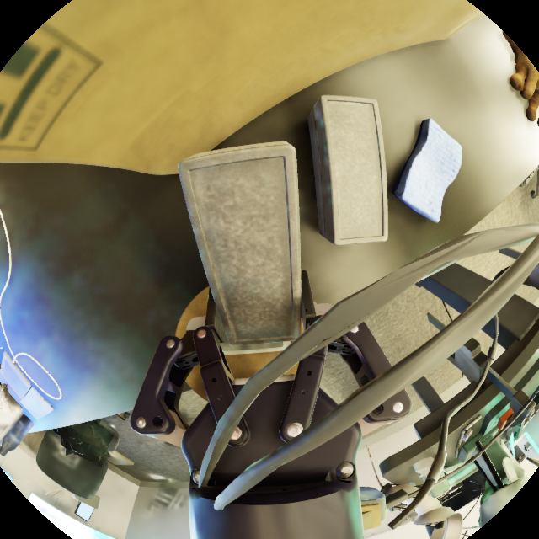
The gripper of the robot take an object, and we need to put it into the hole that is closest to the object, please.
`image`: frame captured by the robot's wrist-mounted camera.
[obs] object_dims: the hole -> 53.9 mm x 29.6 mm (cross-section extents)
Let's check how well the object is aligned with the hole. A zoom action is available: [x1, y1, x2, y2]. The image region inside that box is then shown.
[180, 130, 460, 410]
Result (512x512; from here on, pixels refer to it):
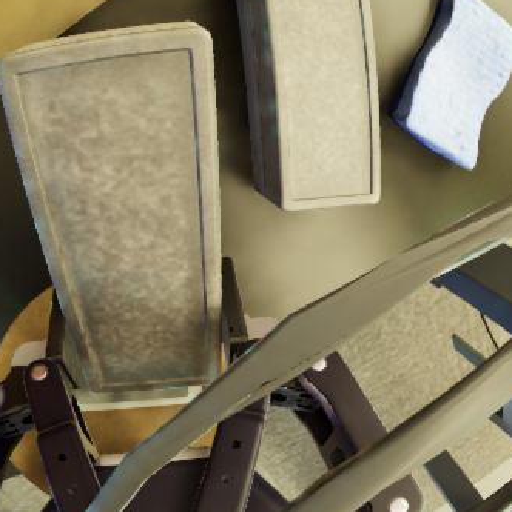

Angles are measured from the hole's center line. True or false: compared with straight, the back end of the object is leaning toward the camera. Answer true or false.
false

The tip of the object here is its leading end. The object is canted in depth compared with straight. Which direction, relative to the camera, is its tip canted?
Toward the camera

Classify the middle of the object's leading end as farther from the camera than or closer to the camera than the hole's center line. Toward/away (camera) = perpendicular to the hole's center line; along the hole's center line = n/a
closer

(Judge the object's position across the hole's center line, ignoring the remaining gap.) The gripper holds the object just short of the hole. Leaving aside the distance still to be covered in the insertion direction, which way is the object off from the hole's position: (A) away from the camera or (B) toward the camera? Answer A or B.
B

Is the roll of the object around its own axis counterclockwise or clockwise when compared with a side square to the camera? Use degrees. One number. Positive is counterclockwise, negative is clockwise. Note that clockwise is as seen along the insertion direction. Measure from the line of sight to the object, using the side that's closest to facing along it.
-6

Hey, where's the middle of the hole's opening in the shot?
(123, 370)

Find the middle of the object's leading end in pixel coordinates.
(154, 365)

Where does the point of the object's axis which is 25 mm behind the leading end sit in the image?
(147, 323)

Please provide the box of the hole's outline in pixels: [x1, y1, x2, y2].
[61, 335, 189, 405]

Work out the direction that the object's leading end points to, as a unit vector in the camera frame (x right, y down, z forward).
[0.10, 0.81, 0.57]

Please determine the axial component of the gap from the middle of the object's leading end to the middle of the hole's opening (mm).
5.2

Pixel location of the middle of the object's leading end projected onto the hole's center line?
(121, 365)

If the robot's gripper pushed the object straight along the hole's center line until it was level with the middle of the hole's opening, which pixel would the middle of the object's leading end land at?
(155, 370)

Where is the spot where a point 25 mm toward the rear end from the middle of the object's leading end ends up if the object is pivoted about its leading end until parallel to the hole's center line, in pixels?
(149, 335)
